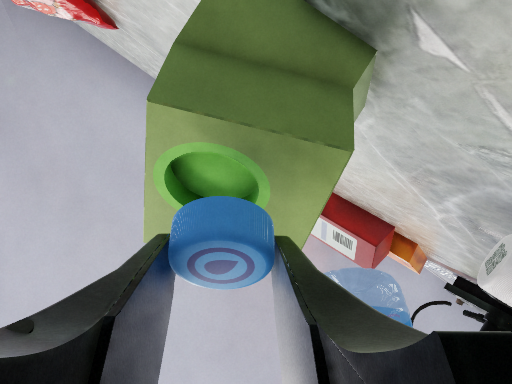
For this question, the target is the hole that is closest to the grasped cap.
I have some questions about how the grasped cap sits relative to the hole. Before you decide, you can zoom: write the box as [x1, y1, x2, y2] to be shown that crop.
[90, 50, 360, 320]
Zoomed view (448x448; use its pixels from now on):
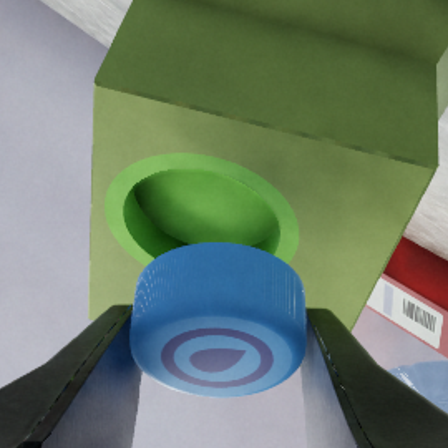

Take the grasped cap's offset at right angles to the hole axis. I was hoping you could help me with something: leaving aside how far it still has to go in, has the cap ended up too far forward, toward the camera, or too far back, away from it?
forward

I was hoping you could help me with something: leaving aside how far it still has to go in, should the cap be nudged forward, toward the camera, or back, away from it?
back

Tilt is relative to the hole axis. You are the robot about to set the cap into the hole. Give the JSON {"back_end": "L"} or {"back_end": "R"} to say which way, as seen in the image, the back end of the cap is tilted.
{"back_end": "R"}
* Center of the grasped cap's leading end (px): [220, 297]
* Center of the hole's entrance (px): [201, 227]
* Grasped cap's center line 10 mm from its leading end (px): [218, 340]
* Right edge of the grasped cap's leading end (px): [302, 307]
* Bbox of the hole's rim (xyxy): [123, 168, 280, 276]
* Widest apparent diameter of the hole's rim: 160 px
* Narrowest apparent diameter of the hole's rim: 104 px
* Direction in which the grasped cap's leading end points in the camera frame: [0.00, -0.75, 0.66]
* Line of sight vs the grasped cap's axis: 54°
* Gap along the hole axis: 19 mm
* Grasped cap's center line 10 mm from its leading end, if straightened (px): [211, 339]
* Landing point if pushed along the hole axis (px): [236, 226]
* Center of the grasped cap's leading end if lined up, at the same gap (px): [183, 296]
